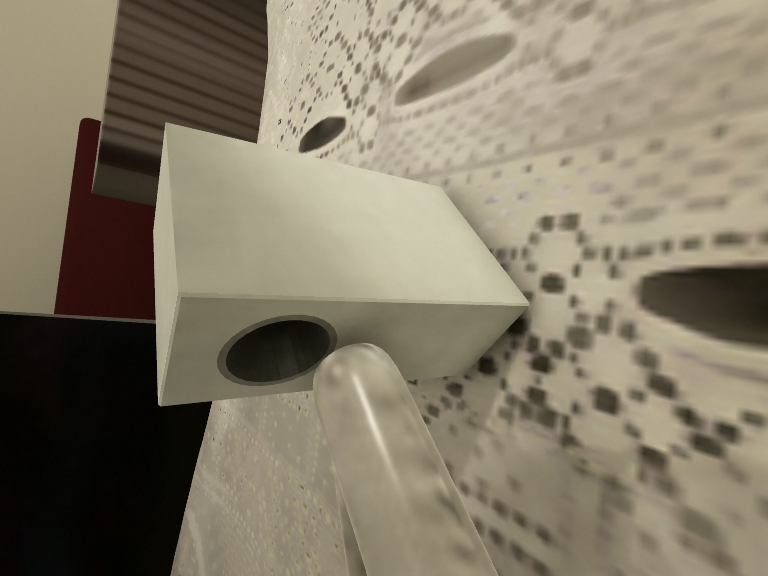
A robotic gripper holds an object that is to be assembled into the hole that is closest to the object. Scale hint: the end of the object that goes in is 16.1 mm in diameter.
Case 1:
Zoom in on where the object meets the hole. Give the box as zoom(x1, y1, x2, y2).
zoom(170, 166, 580, 576)
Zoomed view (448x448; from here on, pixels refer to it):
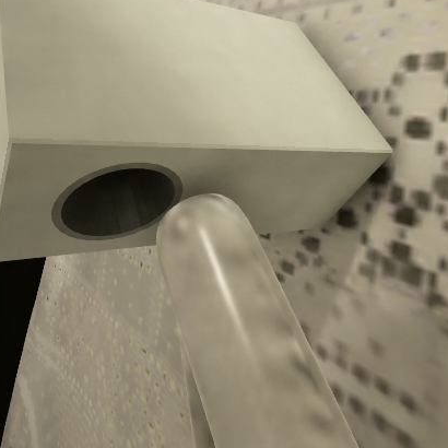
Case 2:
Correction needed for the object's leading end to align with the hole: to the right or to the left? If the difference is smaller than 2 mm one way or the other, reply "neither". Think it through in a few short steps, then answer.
Leading end at (193, 211), hole at (120, 204)
Gap along the axis ≈ 3.4 mm
Pushed straight in, it lands at (187, 195)
Its miss has a component of 66.4 px to the right
Scale that way ≈ 6.07 px/mm
Offset = 66.4 / 6.07 = 10.9 mm
Answer: Left
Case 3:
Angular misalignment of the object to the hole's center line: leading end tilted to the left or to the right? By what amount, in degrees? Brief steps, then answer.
Leading end at (193, 211)
30 mm back along its center line: (267, 401)
If it were straight, that would be at (263, 402)
The difference has a component of 5.3 px to the right
At about 7.74 px/mm, that's 5.3 / 7.74 = 0.7 mm
Its tail end leans asin(0.7 / 30) = 1° that way, so its leading end points to the left
Answer: Left, 1°
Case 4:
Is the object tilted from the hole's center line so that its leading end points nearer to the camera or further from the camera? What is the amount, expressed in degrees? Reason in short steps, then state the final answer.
If it were straight, the object would be seen about 61° from end-on
It's seen about 62° from end-on
Its tail end leans 62 - 61 = 1° further from the camera, so its leading end points nearer to the camera
Answer: Nearer, 1°
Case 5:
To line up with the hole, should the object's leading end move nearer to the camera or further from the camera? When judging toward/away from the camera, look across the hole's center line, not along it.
Nearer
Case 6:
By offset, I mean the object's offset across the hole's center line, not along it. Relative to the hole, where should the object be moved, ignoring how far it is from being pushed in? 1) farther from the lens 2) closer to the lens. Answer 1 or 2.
2
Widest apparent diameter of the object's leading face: 79 px
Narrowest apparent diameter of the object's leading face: 37 px
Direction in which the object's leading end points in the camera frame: [-0.38, -0.73, 0.57]
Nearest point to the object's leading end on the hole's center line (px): (125, 222)
